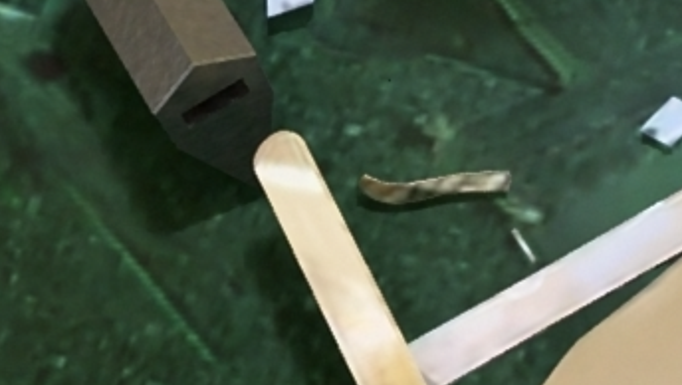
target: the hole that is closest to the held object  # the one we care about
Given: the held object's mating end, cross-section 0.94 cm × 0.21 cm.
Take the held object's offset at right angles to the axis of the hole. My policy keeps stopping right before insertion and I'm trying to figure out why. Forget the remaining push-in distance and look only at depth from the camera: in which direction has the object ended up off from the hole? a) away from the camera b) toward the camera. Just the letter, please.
a

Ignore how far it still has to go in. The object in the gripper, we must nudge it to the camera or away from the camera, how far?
To the camera, 1.2 mm.
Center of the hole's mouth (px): (215, 103)
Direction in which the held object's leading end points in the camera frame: [-0.42, -0.86, 0.30]
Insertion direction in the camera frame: [-0.51, -0.82, 0.28]

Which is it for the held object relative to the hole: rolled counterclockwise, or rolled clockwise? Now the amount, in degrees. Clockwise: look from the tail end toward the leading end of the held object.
Counterclockwise, 23 deg

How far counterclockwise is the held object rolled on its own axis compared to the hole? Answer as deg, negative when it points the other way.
23
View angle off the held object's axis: 56 deg
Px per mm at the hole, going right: 6.2
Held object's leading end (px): (271, 140)
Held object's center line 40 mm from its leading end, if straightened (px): (394, 337)
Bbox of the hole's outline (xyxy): [180, 77, 250, 128]
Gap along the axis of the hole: 10.4 mm

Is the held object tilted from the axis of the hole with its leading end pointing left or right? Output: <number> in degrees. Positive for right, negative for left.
6
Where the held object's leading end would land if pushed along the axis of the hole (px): (242, 92)
